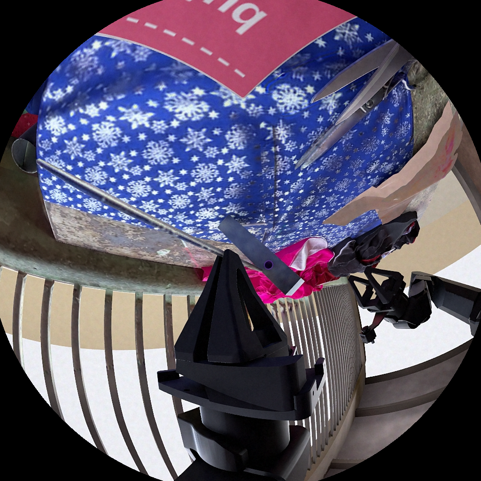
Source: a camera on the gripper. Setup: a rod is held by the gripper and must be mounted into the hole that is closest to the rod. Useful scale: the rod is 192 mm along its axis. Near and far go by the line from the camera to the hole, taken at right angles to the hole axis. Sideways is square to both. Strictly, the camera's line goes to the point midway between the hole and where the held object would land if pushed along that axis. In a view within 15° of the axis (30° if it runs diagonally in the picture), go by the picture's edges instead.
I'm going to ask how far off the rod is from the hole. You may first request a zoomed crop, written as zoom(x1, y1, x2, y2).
zoom(200, 220, 300, 320)
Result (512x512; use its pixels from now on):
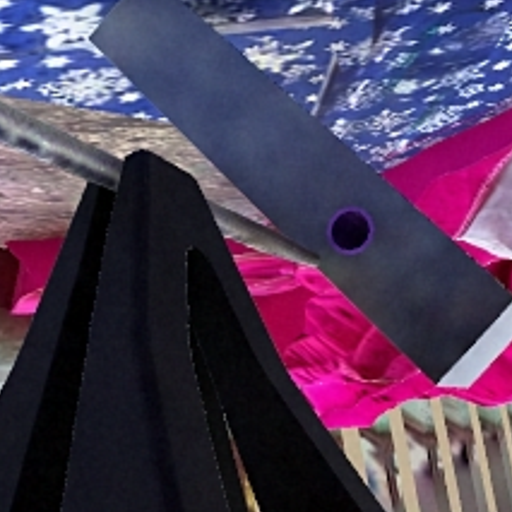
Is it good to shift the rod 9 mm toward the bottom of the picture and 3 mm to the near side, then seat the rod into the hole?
No. That move goes the wrong way. Tilt the rod's tail end 6° to the near side, pivoting on its leading end. Shift the rod 9 mm toward the top of the picture and 3 mm to the near side. Then push it straight in.
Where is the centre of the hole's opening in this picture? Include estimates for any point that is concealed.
(350, 230)
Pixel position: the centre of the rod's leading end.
(316, 261)
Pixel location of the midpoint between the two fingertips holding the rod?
(145, 169)
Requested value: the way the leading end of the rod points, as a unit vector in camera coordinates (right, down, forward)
[0.53, 0.33, 0.78]
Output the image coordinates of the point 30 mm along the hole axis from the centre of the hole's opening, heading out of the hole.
(298, 198)
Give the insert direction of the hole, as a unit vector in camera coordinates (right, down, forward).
[0.44, 0.31, 0.84]
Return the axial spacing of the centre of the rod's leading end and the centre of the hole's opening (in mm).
0 mm
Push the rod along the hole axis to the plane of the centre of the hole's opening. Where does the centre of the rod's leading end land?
(316, 261)
